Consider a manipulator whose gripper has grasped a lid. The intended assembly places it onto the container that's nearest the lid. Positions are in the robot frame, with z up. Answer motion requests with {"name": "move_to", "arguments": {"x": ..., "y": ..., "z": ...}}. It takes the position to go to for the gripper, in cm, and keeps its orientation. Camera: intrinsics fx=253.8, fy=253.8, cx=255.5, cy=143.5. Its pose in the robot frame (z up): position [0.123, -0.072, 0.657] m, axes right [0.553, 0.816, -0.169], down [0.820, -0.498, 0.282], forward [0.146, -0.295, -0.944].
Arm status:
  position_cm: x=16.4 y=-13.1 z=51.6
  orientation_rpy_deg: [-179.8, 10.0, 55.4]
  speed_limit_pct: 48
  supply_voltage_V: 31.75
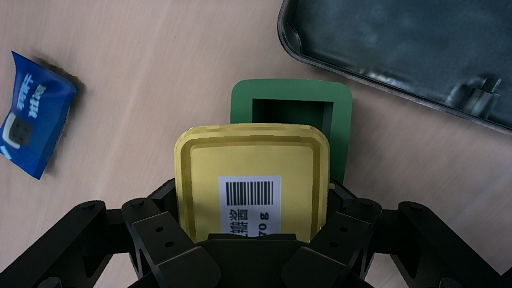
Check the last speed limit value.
48%
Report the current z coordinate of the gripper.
51.6
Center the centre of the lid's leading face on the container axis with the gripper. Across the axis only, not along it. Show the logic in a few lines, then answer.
Now at x=16.4 y=-13.1 z=51.6
Move by x=-1.0 y=2.3 z=0.0
x: 16.4 - 1.0 = 15.4
y: -13.1 + 2.3 = -10.8
z: 51.6 + 0.0 = 51.6
Final answer: {"name": "move_to", "arguments": {"x": 15.4, "y": -10.8, "z": 51.6}}
